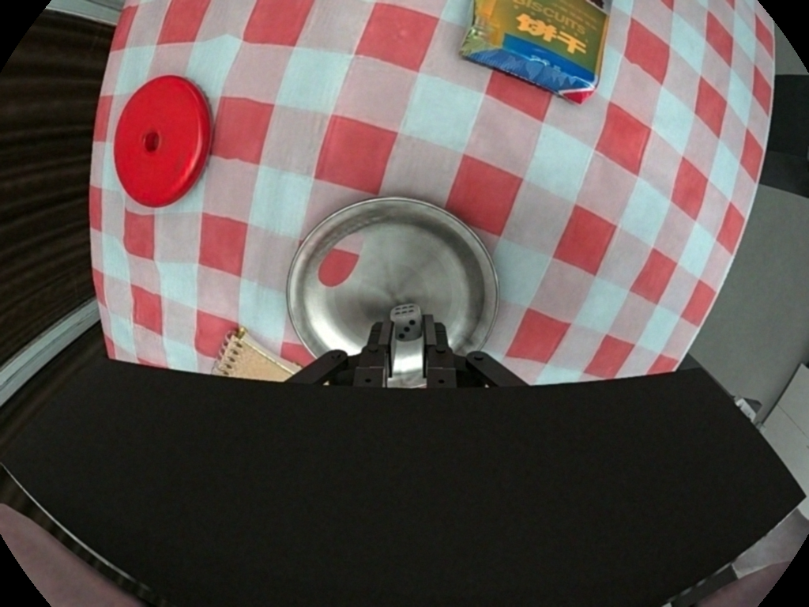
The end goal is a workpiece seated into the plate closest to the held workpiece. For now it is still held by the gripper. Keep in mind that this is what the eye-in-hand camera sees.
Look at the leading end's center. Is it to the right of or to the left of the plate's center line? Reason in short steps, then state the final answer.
Leading end at (407, 316), plate at (391, 305)
Gap along the axis ≈ 2.9 mm
Pushed straight in, it lands at (407, 314)
Its miss has a component of 16.3 px right
Scale that way ≈ 1.58 px/mm
Offset = 16.3 / 1.58 = 10.3 mm
=> right

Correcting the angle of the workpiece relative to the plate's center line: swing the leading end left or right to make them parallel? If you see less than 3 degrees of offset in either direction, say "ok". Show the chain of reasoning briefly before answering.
Leading end at (407, 316)
10 mm back along its center line: (407, 323)
If it were straight, that would be at (407, 323)
The difference has a component of 0.4 px left
At about 1.66 px/mm, that's 0.4 / 1.66 = 0.2 mm
Its back end leans asin(0.2 / 10) = 1° that way, so its leading end points right
=> ok

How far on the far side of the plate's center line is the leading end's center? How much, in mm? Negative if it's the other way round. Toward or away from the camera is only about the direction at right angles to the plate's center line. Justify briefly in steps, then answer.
Leading end at (407, 316), plate at (391, 305)
Gap along the axis ≈ 2.9 mm
Pushed straight in, it lands at (407, 314)
Its miss has a component of 8.3 px to the far side
Scale that way ≈ 1.42 px/mm
Offset = 8.3 / 1.42 = 5.8 mm
=> 5.8

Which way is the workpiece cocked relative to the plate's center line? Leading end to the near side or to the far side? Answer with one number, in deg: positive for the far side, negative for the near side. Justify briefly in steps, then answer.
If it were straight, the workpiece would be seen about 27° from end-on
It's seen about 27° from end-on
Its back end leans 27 - 27 = 0°
=> 0
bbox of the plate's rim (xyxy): [292, 200, 494, 386]
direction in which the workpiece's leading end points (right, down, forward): [0.03, -0.42, 0.91]
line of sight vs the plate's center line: 25 degrees
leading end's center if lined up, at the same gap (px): (391, 307)
